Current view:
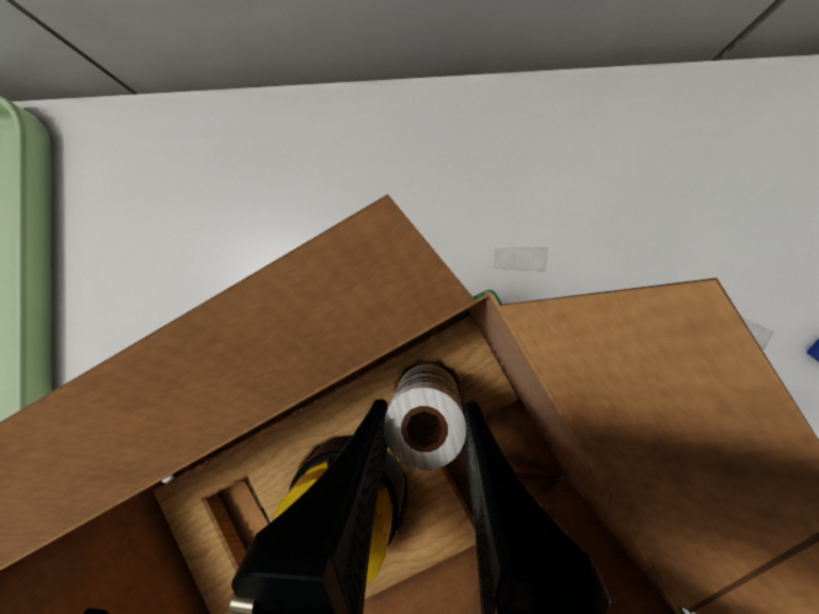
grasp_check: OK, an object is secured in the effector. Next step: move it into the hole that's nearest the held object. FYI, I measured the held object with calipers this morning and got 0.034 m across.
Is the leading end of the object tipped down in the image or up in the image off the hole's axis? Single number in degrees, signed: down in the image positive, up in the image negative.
-3
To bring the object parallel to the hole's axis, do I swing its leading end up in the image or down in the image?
down
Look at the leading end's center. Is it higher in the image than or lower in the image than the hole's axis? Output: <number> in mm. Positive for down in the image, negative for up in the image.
-0.3
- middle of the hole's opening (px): [428, 393]
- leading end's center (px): [427, 394]
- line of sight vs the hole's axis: 14°
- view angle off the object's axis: 17°
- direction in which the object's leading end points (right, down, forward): [0.09, -0.02, 1.00]
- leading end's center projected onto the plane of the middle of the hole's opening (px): [427, 392]
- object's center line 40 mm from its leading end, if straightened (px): [424, 418]
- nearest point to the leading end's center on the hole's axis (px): [428, 395]
